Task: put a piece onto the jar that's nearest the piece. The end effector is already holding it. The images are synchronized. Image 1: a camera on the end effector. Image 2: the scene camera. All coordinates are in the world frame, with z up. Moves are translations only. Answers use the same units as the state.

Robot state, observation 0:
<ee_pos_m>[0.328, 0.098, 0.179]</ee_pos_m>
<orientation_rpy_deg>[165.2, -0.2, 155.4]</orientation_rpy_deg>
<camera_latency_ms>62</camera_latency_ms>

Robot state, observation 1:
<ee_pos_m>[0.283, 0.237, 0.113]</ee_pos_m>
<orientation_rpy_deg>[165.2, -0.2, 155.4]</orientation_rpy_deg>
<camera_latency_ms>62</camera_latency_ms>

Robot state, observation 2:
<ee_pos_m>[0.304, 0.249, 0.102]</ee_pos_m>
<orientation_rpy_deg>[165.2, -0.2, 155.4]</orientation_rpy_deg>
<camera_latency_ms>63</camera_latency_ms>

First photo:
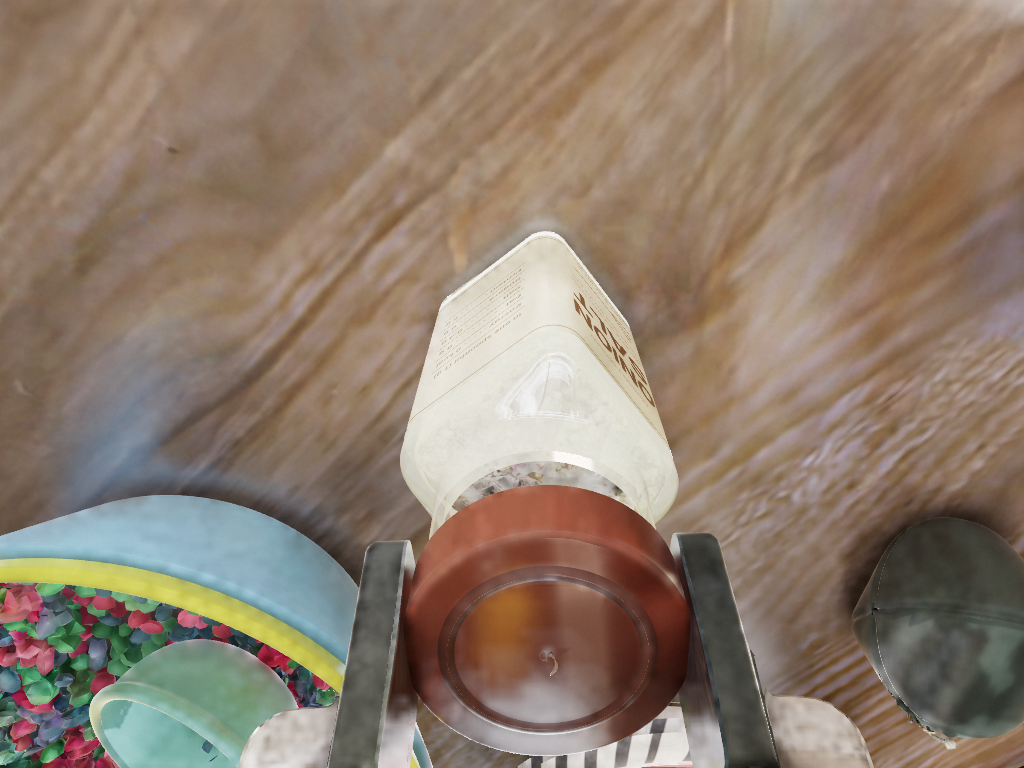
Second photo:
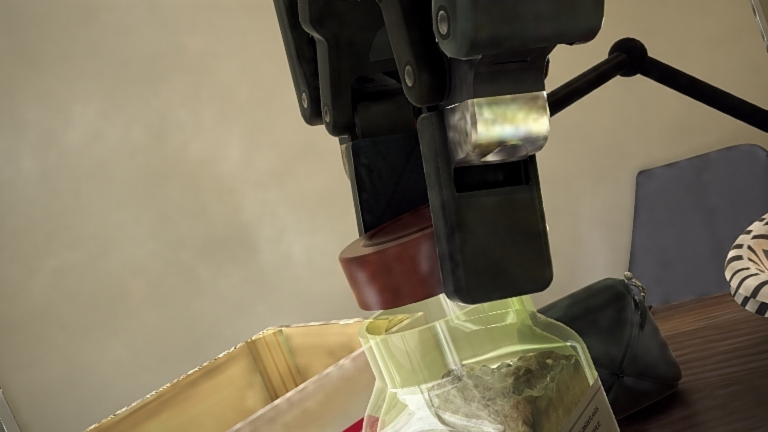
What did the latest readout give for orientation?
[165.2, -0.2, 155.4]
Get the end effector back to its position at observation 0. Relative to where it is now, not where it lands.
[0.024, -0.151, 0.077]
